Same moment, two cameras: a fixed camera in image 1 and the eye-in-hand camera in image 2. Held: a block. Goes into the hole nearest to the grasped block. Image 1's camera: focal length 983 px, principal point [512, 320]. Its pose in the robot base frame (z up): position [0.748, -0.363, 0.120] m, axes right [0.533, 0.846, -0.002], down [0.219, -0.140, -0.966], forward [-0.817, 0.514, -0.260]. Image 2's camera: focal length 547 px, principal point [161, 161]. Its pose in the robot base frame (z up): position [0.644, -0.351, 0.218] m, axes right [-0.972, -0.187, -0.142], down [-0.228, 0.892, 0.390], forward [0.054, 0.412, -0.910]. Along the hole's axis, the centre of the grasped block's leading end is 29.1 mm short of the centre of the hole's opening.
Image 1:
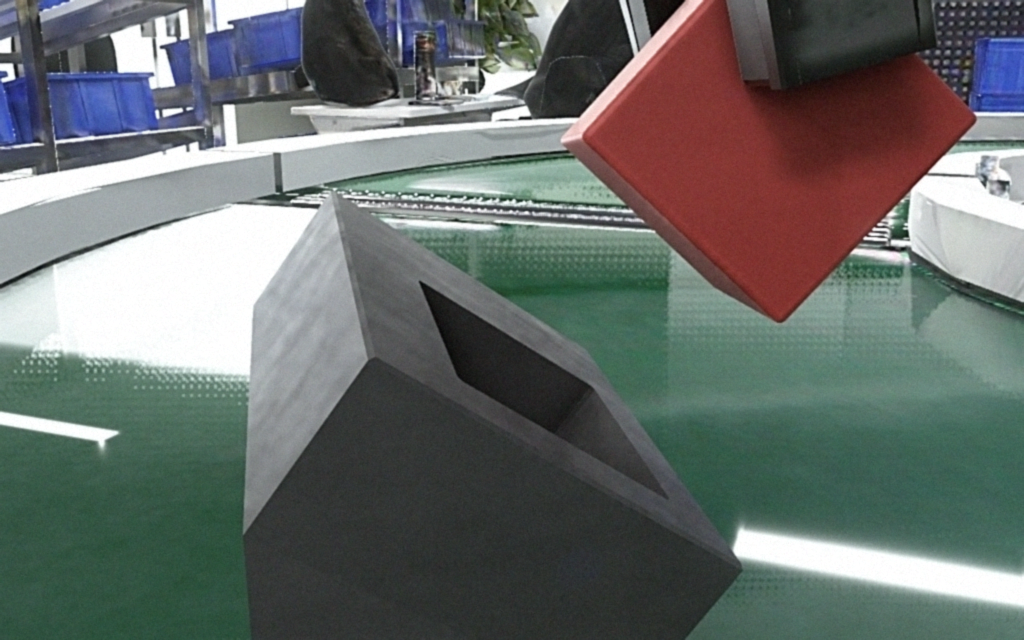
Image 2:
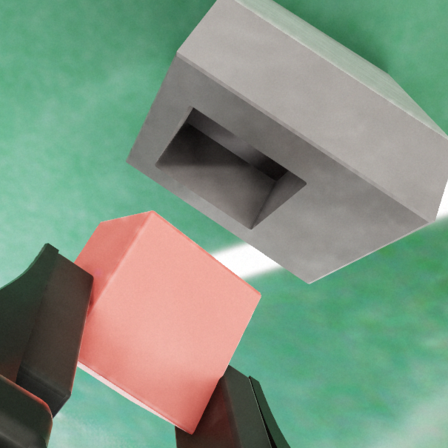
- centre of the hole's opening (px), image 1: [536, 383]
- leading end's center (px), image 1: [657, 224]
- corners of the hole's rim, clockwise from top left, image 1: [417, 279], [593, 386], [672, 502], [458, 379]
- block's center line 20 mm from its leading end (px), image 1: [756, 118]
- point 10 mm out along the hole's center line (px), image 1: [577, 330]
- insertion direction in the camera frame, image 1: [-0.58, 0.79, 0.18]
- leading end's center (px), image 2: [175, 254]
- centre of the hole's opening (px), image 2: [223, 173]
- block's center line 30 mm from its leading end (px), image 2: [115, 360]
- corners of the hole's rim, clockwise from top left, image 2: [189, 104], [308, 183], [250, 230], [154, 165]
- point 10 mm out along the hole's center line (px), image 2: [207, 199]
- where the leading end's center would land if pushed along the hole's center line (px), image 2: [223, 174]
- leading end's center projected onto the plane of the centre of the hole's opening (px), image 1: [537, 383]

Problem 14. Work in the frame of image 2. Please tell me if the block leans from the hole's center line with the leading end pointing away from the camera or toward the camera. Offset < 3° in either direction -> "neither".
toward

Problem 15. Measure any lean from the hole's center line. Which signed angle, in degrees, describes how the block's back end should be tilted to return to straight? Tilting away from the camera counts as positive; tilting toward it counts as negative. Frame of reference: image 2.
-8°

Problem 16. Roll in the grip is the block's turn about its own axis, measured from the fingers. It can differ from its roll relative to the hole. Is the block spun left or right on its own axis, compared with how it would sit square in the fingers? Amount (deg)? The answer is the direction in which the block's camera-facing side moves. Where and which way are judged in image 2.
right, 7°

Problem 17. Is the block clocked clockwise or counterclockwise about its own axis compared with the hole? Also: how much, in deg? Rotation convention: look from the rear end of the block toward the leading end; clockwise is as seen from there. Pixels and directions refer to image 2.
clockwise, 17°

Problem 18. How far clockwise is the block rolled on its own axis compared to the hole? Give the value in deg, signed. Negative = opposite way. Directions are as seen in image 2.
17

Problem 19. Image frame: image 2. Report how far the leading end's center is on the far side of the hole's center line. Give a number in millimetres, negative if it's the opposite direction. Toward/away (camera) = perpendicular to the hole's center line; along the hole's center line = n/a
0.3

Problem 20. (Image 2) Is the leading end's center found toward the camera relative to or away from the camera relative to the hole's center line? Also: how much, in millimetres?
away, 0.3 mm

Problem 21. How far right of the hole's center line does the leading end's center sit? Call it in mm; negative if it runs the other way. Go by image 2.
0.3

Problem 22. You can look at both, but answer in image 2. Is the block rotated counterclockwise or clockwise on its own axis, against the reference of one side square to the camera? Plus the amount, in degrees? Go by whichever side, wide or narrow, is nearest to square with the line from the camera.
clockwise, 23°
